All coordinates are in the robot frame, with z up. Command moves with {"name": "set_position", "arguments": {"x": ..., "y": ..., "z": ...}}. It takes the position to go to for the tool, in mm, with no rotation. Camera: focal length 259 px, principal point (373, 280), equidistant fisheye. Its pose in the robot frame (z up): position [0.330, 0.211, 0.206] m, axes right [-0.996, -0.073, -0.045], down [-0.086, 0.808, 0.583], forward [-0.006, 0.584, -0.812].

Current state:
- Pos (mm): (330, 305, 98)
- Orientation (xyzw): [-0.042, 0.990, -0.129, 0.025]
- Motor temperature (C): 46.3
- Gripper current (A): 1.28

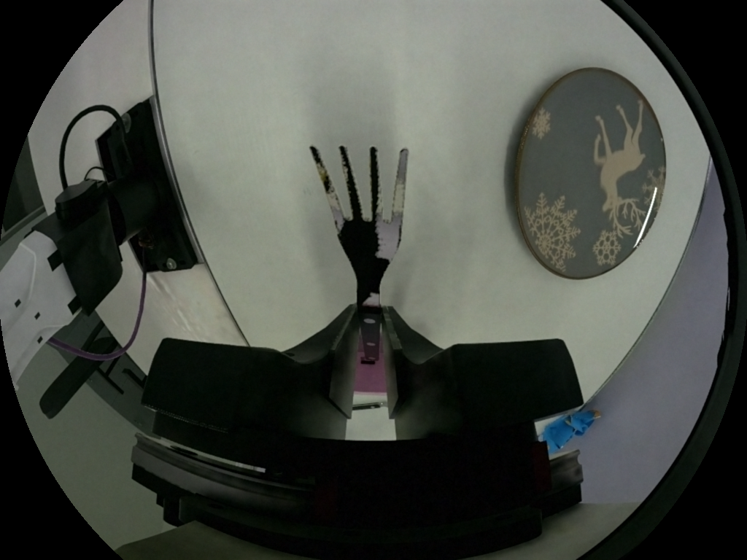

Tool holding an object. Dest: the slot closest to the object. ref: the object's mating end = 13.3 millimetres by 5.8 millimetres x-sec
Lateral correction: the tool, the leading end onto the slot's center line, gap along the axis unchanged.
{"name": "set_position", "arguments": {"x": 335, "y": 305, "z": 98}}
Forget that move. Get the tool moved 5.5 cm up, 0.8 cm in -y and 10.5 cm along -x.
{"name": "set_position", "arguments": {"x": 225, "y": 297, "z": 153}}
